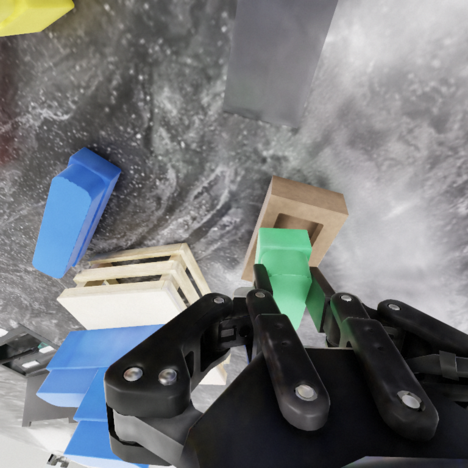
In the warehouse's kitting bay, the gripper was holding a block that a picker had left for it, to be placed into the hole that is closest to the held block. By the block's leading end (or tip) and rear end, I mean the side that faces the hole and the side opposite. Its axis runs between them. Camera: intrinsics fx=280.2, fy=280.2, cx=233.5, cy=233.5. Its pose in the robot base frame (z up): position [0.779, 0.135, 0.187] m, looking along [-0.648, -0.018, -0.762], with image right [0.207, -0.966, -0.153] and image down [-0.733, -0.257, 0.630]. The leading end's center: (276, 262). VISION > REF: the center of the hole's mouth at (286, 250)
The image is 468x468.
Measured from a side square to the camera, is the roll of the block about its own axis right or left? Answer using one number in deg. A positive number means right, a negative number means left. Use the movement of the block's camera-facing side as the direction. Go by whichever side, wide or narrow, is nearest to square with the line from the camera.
12
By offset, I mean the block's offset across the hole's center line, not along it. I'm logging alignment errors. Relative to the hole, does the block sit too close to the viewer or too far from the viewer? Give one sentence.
It sits too close to the viewer.
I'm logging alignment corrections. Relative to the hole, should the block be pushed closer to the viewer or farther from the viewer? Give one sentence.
It should be pushed farther from the viewer.
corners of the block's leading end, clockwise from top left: (258, 227), (307, 229), (291, 291), (251, 289)
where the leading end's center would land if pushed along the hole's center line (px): (277, 248)
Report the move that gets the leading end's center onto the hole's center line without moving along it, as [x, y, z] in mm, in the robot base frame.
[-0.5, -7.3, 0.0]
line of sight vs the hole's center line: 42°
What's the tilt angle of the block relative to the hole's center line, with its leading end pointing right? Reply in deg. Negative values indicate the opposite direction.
-7
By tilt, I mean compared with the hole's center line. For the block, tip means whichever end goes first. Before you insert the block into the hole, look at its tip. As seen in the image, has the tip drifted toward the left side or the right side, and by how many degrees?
The left side, 7 degrees
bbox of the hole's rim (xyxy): [255, 212, 324, 282]
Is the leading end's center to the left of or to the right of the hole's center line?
left
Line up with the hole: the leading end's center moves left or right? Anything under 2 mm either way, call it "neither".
right
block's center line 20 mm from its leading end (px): (279, 284)
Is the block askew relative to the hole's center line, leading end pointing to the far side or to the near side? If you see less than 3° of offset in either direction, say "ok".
ok
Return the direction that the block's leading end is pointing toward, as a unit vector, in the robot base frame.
[-0.01, 0.12, -0.99]
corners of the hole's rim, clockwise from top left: (279, 212), (324, 224), (292, 282), (255, 272)
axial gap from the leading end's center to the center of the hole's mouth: 15.5 mm
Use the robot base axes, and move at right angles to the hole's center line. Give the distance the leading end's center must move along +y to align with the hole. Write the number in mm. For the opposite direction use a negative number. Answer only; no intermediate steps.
-7.3
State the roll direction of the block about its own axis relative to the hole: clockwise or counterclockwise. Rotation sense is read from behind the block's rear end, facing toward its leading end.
counterclockwise
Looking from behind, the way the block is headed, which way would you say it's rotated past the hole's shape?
Counterclockwise.
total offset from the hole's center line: 7.3 mm
